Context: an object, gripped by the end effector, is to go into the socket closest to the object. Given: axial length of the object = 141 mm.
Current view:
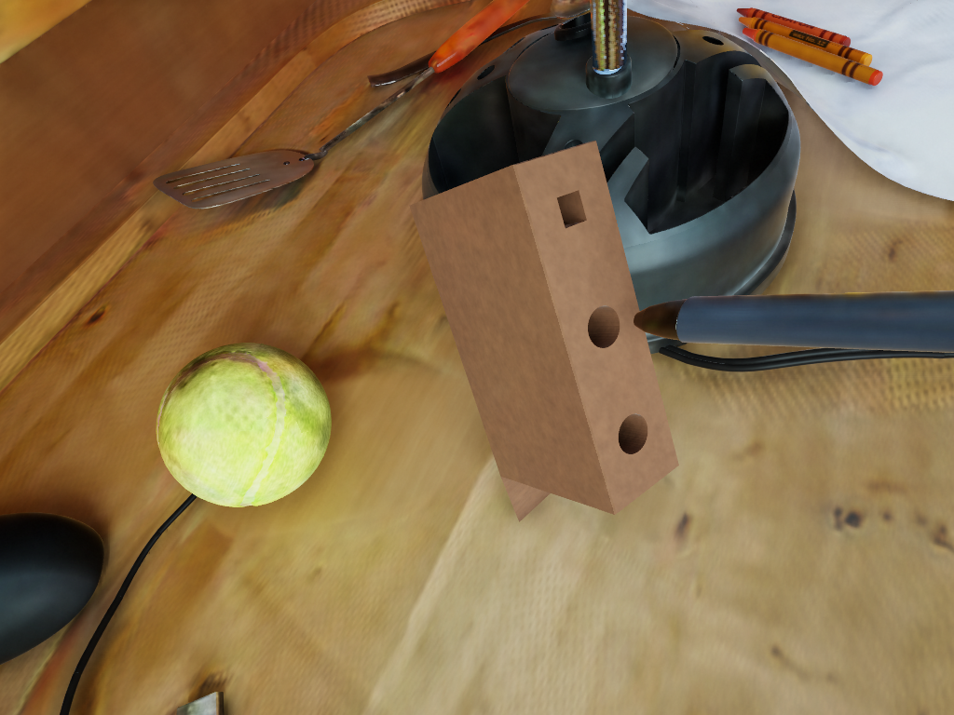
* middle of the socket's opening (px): (604, 326)
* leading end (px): (636, 319)
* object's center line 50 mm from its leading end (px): (907, 321)
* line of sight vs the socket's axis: 45 degrees
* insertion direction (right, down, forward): [-0.55, -0.03, 0.83]
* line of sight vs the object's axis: 57 degrees
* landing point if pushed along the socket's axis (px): (597, 320)
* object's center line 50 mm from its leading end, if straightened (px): (890, 313)
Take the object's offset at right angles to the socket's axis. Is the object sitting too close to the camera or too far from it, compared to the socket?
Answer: Too close
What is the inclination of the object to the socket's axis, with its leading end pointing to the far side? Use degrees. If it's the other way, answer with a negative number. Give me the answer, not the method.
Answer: -9
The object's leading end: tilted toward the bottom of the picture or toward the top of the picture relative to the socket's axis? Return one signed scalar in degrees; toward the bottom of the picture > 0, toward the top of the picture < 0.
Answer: -2
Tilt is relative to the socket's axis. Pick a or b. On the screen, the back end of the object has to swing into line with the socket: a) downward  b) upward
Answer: b
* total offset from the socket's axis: 2.5 mm
